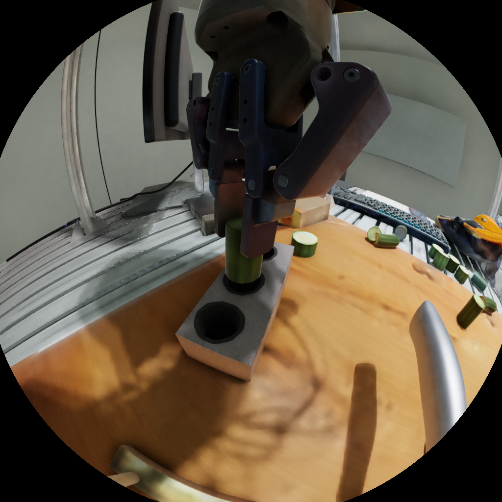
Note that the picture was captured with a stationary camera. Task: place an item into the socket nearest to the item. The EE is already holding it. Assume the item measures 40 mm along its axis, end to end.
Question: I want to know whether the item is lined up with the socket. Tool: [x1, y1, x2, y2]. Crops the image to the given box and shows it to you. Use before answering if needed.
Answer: [200, 220, 300, 320]
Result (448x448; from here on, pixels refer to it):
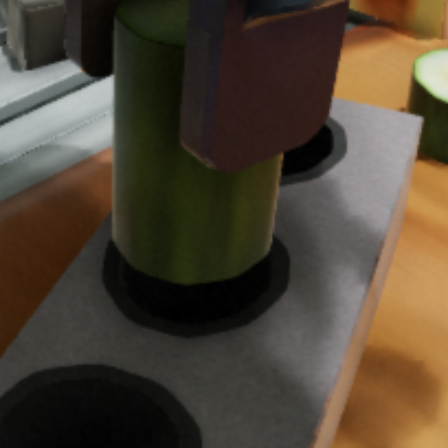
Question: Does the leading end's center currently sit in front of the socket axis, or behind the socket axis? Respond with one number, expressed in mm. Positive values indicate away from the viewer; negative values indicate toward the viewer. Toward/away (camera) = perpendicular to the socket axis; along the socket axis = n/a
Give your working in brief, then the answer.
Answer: Leading end at (191, 230), socket at (195, 265)
Gap along the axis ≈ 9.4 mm
Pushed straight in, it lands at (191, 270)
Its miss has a component of 5.8 px toward the viewer
Scale that way ≈ 3.9 px/mm
Offset = 5.8 / 3.9 = 1.5 mm
Answer: -1.5
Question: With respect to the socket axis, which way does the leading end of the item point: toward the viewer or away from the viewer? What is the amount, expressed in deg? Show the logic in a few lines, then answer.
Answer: If it were straight, the item would be seen about 49° from end-on
It's seen about 53° from end-on
Its back end leans 53 - 49 = 4° away from the viewer, so its leading end points toward the viewer
Answer: 4° toward
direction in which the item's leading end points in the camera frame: [-0.08, 0.86, 0.51]
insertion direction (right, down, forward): [-0.03, 0.82, 0.57]
